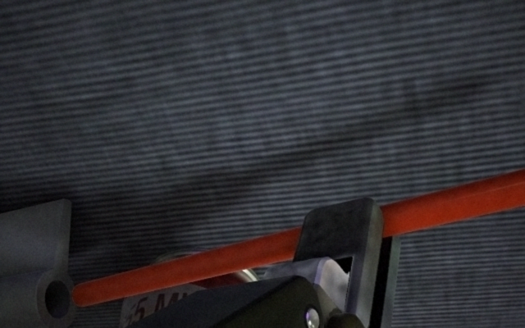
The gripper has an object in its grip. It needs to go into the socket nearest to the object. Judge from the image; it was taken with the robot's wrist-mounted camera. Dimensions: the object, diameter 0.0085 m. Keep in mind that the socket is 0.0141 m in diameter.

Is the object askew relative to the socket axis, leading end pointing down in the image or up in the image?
down
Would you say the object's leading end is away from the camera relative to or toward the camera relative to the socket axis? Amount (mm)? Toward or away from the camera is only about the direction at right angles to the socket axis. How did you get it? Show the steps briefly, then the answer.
Leading end at (80, 295), socket at (57, 299)
Gap along the axis ≈ 8.5 mm
Pushed straight in, it lands at (61, 298)
Its miss has a component of 4.0 px away from the camera
Scale that way ≈ 1.76 px/mm
Offset = 4.0 / 1.76 = 2.3 mm
=> away, 2.3 mm
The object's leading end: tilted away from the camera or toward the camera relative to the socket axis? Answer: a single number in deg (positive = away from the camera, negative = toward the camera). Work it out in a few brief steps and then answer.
Leading end at (80, 295)
50 mm back along its center line: (184, 270)
If it were straight, that would be at (203, 273)
The difference has a component of 14.3 px toward the camera
At about 1.29 px/mm, that's 14.3 / 1.29 = 11.1 mm
Its back end leans asin(11.1 / 50) = 13° that way, so its leading end points away from the camera
=> 13
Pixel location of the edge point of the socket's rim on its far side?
(69, 297)
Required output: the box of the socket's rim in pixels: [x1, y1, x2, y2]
[45, 280, 70, 318]
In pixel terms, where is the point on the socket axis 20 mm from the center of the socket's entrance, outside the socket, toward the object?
(104, 291)
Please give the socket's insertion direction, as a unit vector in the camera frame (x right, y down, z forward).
[-0.93, 0.22, 0.29]
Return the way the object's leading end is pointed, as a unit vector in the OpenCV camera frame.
[-0.83, 0.28, 0.48]
